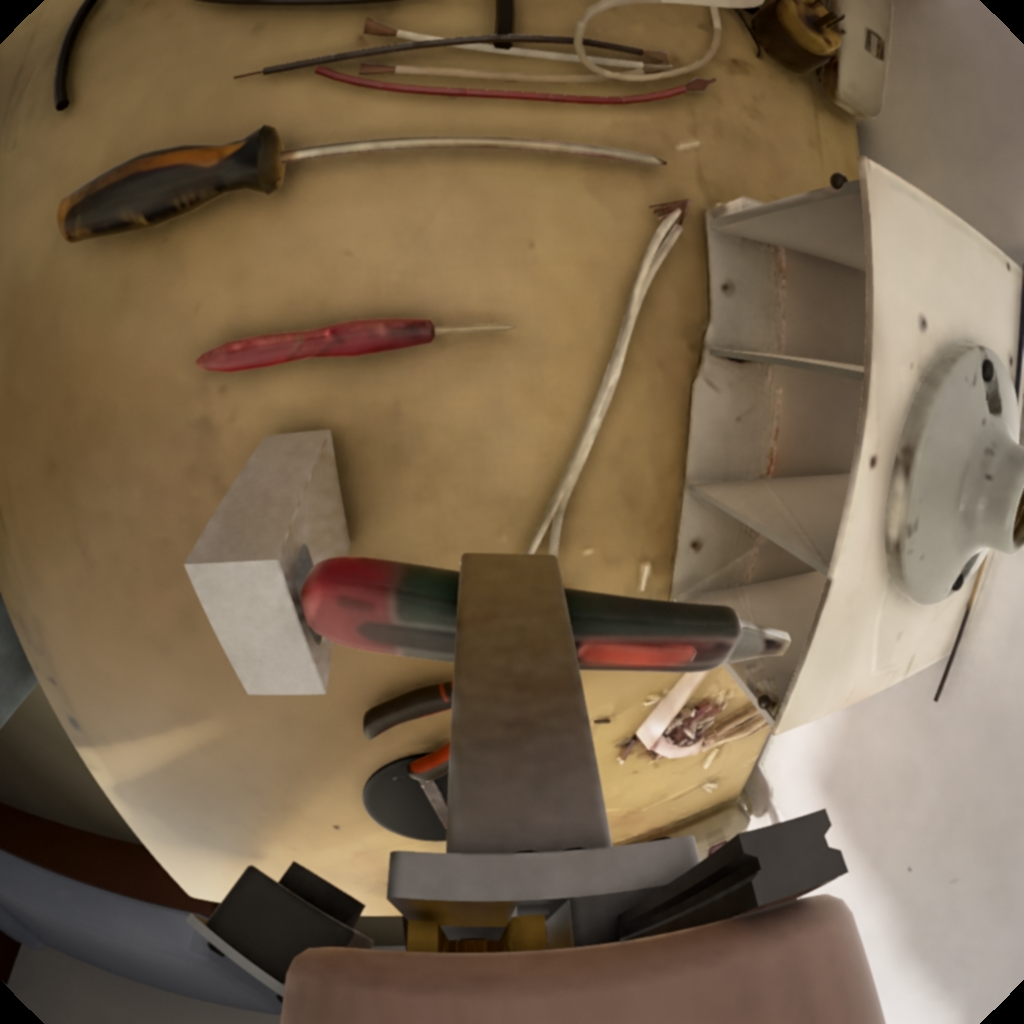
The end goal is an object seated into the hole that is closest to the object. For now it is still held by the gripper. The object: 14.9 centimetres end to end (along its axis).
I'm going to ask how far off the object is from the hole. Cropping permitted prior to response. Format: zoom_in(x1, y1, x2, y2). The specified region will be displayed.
zoom_in(200, 370, 750, 920)
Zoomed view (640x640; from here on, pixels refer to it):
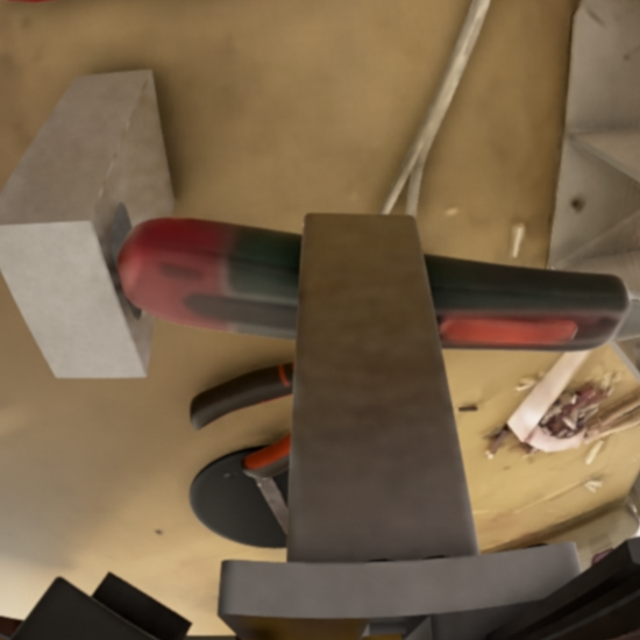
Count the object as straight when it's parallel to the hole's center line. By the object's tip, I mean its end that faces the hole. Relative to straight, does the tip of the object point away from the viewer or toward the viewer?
away
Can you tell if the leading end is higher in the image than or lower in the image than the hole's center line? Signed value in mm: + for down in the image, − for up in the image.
0.3
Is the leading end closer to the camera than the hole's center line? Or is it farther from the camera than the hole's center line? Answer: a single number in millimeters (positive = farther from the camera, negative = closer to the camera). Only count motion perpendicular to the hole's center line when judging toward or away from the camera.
-7.9
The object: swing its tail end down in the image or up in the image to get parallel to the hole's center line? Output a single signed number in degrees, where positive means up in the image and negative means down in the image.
11
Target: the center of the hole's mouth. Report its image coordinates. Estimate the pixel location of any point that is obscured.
(129, 262)
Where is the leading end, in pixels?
(130, 263)
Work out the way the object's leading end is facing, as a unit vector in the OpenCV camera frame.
[-0.99, -0.10, 0.02]
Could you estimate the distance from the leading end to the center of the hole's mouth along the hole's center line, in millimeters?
2.6 mm
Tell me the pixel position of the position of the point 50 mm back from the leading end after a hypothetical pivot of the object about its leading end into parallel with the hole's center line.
(317, 251)
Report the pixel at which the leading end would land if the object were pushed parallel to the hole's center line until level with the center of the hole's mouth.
(121, 264)
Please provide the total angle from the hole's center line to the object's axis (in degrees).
14°
